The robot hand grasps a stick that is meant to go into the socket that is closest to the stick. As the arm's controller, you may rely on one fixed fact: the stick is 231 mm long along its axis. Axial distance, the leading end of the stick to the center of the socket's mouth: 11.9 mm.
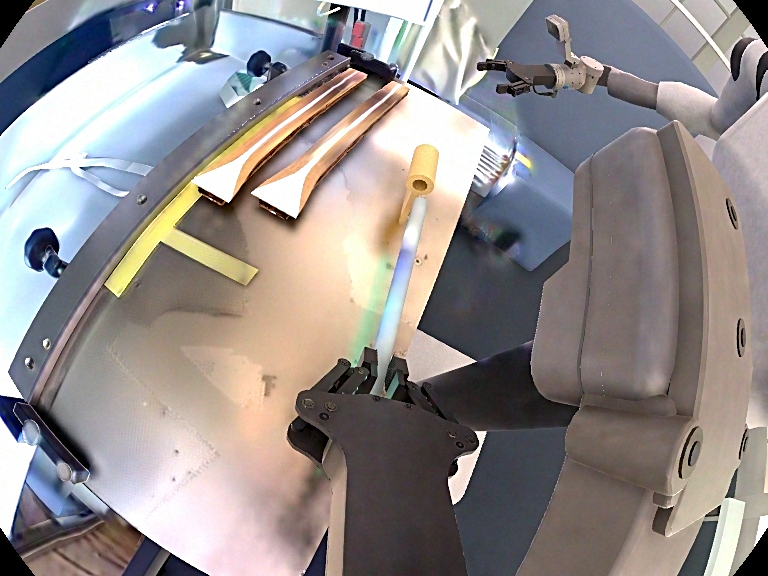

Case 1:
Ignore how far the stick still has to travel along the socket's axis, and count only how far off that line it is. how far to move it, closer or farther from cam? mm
closer, 9.1 mm

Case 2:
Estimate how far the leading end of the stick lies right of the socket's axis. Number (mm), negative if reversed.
3.5

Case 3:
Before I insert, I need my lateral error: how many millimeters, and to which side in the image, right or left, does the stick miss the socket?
3.5 mm, right

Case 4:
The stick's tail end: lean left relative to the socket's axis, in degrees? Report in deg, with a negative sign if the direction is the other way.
2

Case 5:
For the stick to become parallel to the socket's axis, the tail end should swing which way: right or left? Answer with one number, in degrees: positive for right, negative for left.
2

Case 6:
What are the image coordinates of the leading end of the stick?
(420, 202)

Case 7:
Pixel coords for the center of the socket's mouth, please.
(419, 185)

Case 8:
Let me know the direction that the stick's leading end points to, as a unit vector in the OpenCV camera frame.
[0.24, -0.86, 0.45]

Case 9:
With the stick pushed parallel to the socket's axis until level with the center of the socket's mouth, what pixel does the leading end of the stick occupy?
(422, 193)
